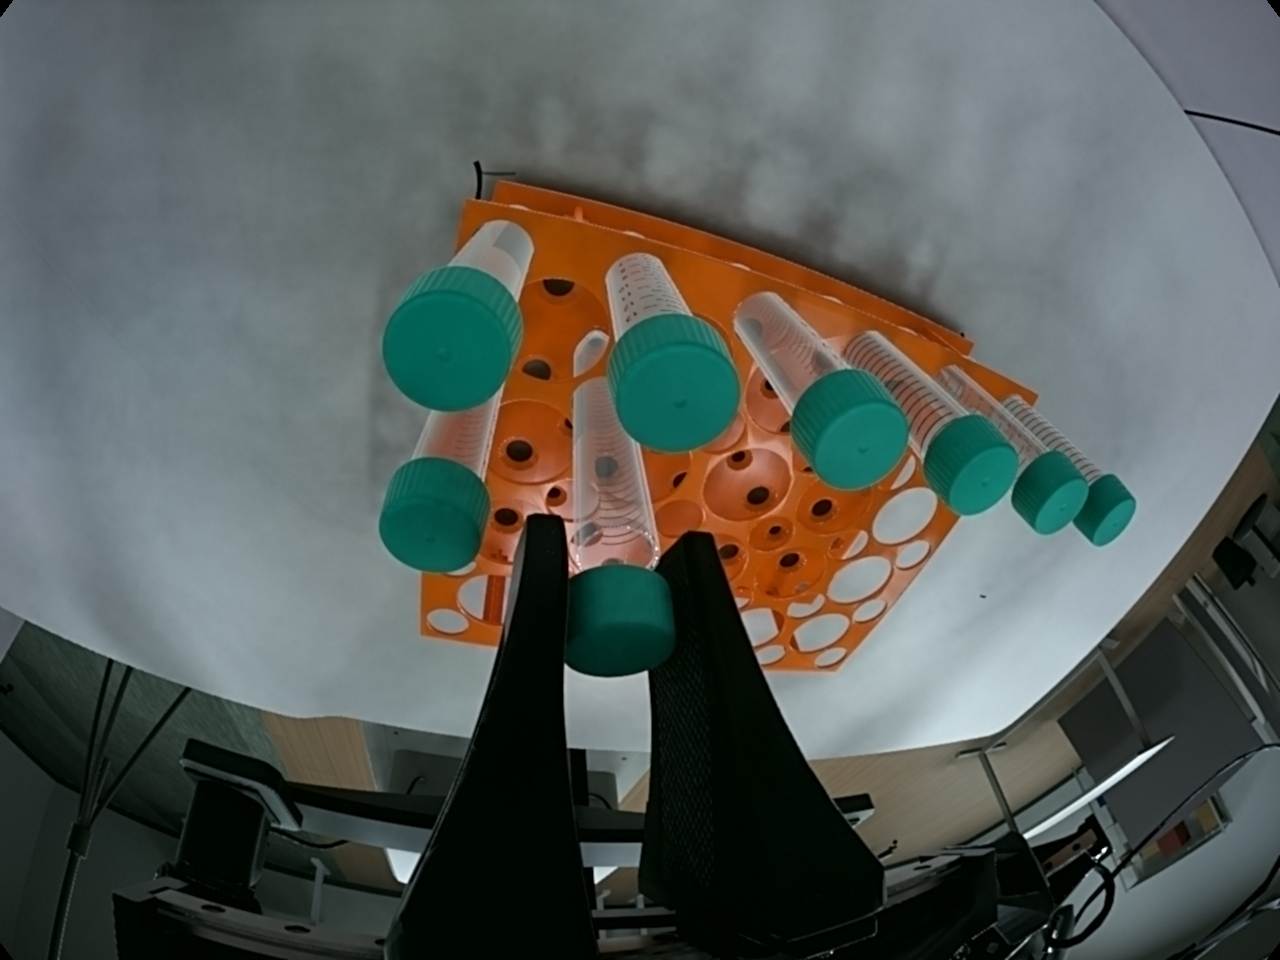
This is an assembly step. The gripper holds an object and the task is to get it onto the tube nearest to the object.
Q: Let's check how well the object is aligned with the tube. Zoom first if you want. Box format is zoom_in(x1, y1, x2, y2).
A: zoom_in(530, 460, 750, 680)
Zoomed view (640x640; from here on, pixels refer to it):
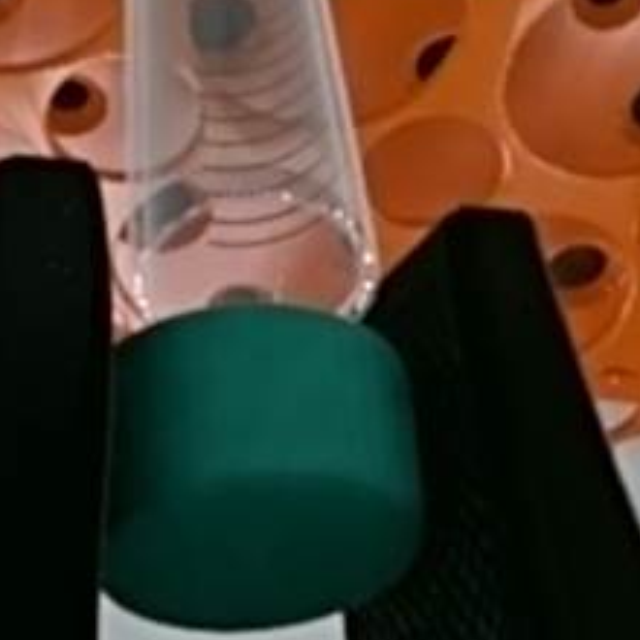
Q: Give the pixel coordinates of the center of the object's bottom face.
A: (238, 406)
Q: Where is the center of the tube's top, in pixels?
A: (254, 282)
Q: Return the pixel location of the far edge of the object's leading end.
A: (247, 494)
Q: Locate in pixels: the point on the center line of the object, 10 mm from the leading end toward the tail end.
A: (255, 543)
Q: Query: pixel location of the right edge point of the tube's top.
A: (380, 270)
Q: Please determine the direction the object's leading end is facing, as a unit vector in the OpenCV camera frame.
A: [-0.13, -0.67, 0.73]
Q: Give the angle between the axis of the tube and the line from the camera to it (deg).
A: 45.2°
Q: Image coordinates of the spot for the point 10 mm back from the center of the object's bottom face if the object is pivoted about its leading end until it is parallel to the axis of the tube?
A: (249, 534)
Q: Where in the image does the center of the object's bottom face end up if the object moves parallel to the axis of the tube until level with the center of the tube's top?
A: (229, 302)
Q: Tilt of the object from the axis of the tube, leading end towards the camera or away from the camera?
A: Towards
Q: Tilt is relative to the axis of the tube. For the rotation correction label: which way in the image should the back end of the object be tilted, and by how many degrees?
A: Left, 1.6°
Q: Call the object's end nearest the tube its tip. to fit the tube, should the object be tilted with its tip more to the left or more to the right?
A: right
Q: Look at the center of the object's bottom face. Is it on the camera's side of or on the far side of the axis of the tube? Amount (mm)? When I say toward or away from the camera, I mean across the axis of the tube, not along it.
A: Far side, 1.7 mm
